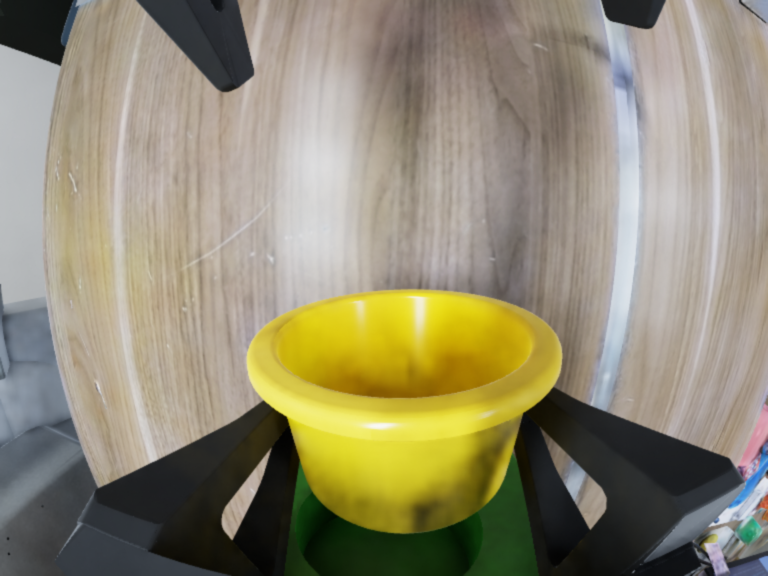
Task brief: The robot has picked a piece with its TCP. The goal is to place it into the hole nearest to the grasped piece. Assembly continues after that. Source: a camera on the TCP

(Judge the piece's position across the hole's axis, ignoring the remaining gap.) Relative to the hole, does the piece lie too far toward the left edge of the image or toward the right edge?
It lies too far toward the right edge.
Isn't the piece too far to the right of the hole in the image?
Yes
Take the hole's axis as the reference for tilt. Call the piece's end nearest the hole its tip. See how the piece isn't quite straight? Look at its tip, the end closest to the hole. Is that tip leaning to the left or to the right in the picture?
Right
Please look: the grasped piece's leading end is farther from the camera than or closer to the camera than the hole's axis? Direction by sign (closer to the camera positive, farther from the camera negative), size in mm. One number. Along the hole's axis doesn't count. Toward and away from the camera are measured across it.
0
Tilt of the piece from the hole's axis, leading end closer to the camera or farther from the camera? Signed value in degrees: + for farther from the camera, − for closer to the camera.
5
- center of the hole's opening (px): (390, 523)
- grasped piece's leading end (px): (405, 457)
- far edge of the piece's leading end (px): (408, 404)
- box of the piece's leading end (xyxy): [306, 404, 504, 536]
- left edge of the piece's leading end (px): (309, 451)
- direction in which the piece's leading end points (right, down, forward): [0.04, 0.97, 0.25]
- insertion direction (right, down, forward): [-0.05, 0.98, 0.18]
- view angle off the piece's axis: 48°
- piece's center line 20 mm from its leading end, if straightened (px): (410, 407)
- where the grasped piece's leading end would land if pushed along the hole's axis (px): (398, 524)
